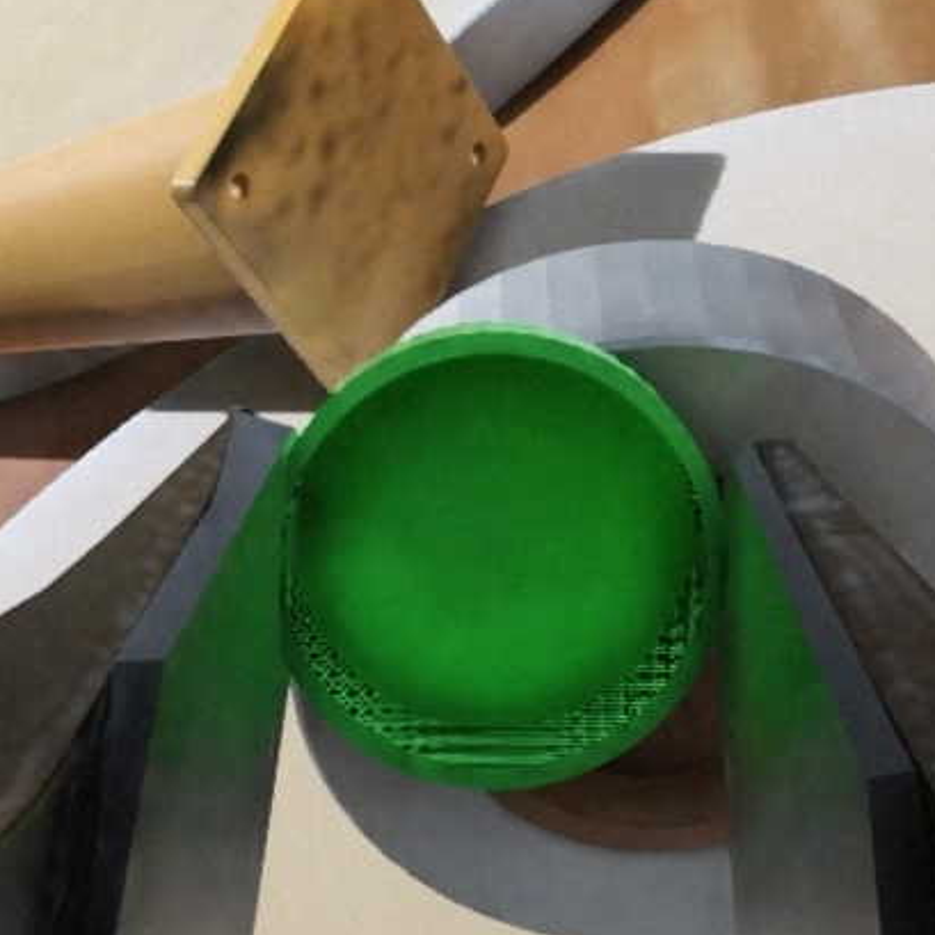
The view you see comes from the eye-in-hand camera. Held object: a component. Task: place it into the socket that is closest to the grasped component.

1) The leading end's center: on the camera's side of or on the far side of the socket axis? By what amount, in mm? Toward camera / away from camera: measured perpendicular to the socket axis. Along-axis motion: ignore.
camera's side, 18.6 mm
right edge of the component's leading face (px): (705, 511)
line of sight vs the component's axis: 12°
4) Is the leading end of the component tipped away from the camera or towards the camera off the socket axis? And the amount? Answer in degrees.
away, 20°
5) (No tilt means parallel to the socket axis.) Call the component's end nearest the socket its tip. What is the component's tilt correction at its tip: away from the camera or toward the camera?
The tip needs 20° toward the camera.
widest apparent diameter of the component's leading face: 427 px
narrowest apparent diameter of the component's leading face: 416 px
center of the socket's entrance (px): (662, 672)
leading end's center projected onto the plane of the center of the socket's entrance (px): (491, 493)
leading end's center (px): (492, 530)
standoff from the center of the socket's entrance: 5.4 mm
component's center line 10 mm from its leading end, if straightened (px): (493, 604)
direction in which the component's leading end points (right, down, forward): [-0.01, -0.15, 0.99]
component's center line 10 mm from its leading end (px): (494, 558)
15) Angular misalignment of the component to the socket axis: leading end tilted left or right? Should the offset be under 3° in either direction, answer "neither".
neither
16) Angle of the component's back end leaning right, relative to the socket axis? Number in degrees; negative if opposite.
2
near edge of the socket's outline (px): (652, 500)
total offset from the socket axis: 22.4 mm
